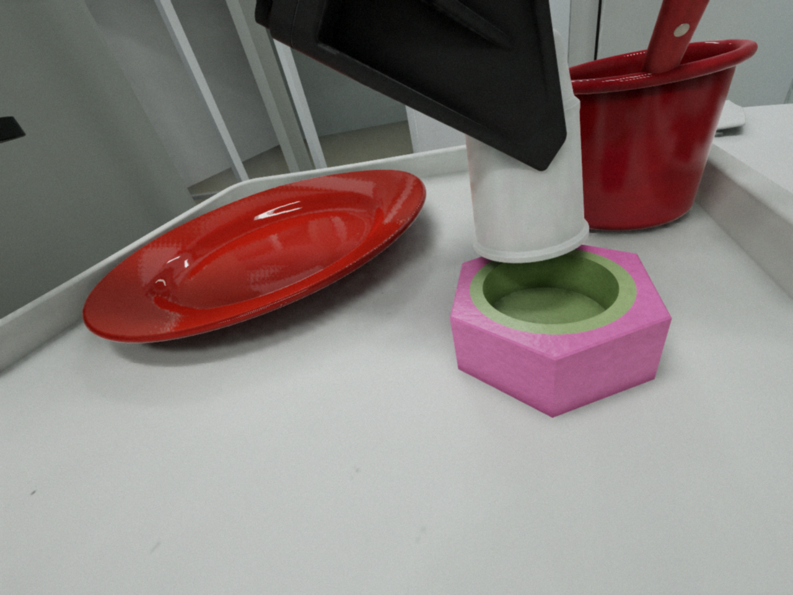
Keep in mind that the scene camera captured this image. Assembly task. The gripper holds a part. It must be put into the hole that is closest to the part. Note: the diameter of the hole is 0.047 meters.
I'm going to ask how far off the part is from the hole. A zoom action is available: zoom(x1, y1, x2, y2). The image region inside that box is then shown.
zoom(450, 70, 720, 340)
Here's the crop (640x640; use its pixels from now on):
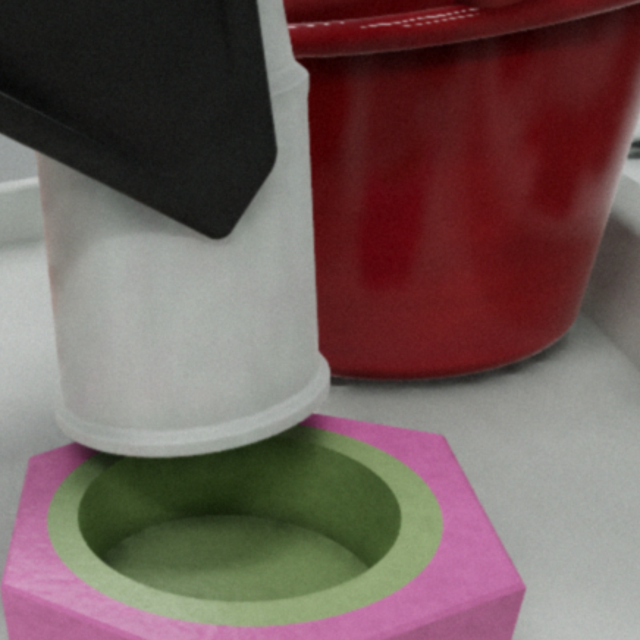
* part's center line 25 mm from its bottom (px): [174, 256]
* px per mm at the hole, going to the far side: 3.5
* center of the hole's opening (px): [228, 506]
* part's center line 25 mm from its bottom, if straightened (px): [184, 256]
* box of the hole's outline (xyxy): [77, 434, 401, 601]
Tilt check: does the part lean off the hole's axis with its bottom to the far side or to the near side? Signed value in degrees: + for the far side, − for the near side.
-2
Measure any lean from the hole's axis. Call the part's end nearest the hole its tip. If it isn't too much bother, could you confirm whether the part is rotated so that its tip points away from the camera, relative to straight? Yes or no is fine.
No
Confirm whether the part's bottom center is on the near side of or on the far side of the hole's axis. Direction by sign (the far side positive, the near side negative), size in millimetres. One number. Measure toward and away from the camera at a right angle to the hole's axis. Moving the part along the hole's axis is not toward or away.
23.7
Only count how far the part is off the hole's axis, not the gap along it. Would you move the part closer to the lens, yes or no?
Yes
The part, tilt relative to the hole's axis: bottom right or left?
right
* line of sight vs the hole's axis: 56°
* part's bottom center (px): [184, 395]
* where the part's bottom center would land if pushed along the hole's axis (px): [185, 435]
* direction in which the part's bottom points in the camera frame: [0.26, 0.83, 0.50]
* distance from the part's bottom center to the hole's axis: 24.7 mm
